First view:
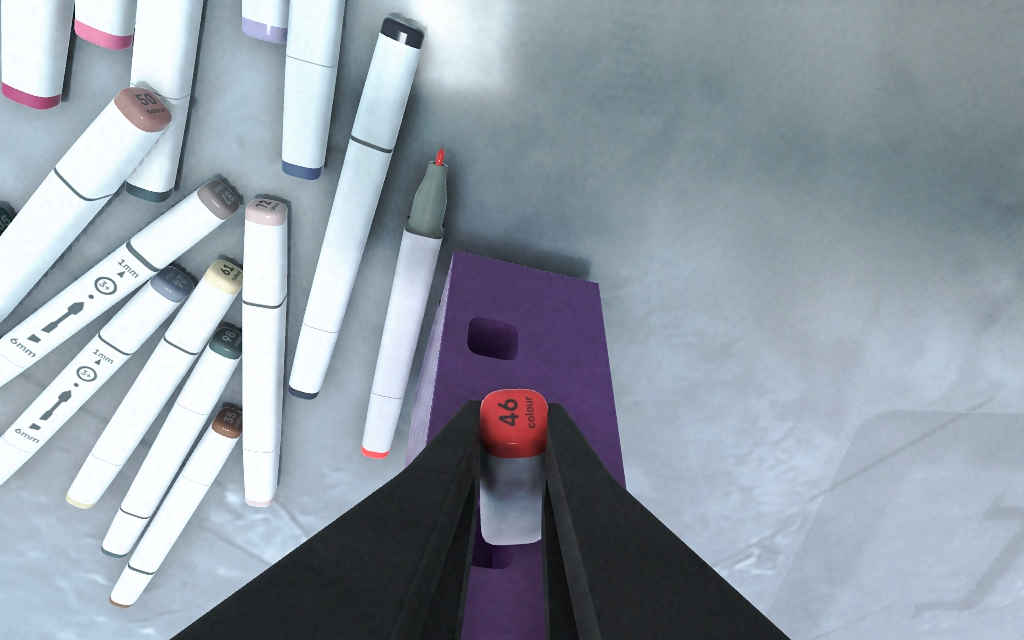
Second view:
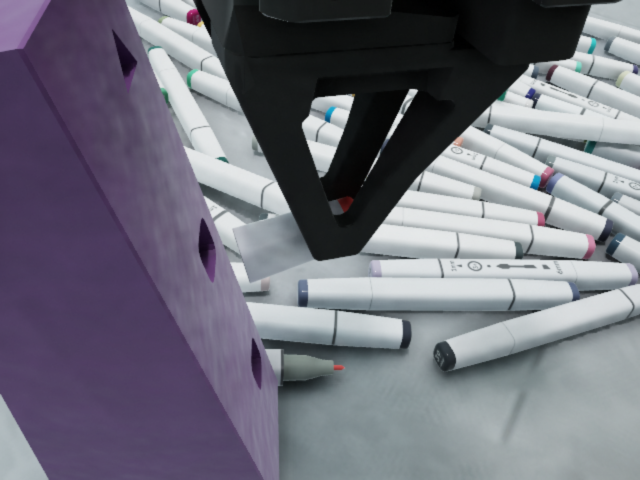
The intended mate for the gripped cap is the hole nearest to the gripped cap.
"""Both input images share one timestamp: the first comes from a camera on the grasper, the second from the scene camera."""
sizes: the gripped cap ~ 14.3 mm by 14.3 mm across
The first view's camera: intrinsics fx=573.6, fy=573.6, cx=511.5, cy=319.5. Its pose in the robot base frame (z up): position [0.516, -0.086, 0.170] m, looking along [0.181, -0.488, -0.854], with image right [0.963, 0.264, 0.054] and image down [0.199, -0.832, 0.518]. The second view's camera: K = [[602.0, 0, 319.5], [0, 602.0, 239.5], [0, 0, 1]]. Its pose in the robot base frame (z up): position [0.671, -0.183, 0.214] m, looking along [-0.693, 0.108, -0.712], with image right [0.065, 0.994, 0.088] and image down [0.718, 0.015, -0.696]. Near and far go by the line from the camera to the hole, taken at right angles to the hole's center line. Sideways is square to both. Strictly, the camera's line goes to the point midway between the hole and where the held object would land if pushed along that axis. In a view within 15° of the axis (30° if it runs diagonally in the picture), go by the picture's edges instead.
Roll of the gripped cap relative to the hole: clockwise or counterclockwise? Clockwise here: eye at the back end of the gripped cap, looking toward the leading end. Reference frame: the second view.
Counterclockwise
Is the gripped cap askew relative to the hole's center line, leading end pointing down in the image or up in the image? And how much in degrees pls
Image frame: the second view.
Down, 9.1°
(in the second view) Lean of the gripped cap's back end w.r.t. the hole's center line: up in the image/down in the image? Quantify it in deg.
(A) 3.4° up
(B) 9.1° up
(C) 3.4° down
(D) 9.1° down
B
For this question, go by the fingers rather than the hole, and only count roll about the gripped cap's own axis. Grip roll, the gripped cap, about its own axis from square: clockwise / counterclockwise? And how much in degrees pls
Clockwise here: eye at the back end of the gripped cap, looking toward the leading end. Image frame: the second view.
Counterclockwise, 6.4°
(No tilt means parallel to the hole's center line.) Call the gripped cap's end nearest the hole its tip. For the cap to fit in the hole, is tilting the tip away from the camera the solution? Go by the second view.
Yes
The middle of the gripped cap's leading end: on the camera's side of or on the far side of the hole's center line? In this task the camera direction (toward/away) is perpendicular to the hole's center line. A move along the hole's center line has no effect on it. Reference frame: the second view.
Camera's side
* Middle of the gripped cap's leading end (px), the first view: (511, 514)
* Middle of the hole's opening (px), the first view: (482, 532)
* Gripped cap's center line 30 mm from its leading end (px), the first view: (514, 436)
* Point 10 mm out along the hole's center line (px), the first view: (492, 513)
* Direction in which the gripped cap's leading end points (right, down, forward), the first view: [-0.02, 0.73, 0.68]
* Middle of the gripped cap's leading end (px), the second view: (240, 256)
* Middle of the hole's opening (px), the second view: (207, 250)
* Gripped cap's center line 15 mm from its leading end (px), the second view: (288, 240)
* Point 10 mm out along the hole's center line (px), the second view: (239, 245)
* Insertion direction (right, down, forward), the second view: [-0.99, 0.16, 0.07]
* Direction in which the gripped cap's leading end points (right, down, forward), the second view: [-0.94, 0.31, -0.14]
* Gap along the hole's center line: 10.4 mm
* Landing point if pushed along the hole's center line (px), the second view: (206, 261)
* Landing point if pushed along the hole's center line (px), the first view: (500, 534)
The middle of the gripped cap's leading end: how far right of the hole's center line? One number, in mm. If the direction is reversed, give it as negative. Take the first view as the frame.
3.9
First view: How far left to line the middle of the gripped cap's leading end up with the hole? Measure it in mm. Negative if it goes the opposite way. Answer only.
3.9
